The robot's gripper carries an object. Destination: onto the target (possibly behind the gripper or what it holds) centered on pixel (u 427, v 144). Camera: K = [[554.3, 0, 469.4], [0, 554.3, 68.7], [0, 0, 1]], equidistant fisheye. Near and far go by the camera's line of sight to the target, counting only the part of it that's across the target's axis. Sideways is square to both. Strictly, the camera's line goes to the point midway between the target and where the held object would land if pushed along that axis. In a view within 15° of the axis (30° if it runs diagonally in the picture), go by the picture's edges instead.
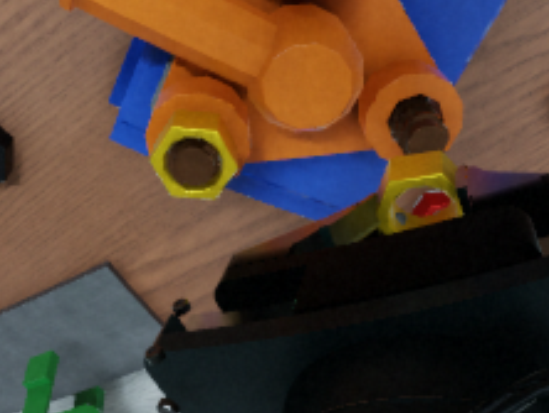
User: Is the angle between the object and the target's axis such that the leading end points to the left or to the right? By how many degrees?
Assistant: 14 degrees right

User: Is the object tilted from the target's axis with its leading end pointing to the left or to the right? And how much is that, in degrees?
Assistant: 14 degrees right

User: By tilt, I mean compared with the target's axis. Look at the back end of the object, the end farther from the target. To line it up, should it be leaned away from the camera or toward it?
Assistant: Away

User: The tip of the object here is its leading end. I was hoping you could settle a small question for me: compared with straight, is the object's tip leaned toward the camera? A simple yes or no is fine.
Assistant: No
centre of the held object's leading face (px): [423, 189]
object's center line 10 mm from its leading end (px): [423, 206]
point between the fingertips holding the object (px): [426, 198]
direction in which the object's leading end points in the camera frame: [-0.09, -0.34, 0.94]
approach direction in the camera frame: [-0.36, -0.34, 0.87]
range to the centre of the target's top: 21.7 cm
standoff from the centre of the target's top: 26.5 mm
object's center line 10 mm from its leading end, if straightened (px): [432, 205]
